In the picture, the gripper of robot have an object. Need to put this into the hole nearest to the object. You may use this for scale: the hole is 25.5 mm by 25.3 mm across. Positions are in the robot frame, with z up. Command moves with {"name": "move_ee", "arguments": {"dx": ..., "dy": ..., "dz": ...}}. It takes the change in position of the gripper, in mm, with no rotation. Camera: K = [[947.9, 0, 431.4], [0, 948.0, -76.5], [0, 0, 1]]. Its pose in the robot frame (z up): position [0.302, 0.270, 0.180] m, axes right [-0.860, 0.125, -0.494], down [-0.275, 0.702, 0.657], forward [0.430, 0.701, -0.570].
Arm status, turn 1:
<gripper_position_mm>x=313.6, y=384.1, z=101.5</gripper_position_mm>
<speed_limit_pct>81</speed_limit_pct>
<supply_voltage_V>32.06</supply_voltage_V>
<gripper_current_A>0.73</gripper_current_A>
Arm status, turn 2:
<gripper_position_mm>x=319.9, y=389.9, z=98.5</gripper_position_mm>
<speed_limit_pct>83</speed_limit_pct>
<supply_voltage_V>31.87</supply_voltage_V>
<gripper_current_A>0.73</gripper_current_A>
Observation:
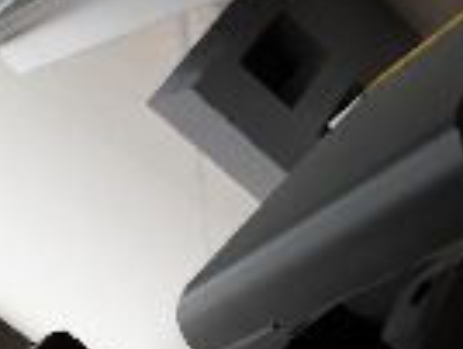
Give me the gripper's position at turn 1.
x=313.6, y=384.1, z=101.5

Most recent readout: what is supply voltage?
31.87 V
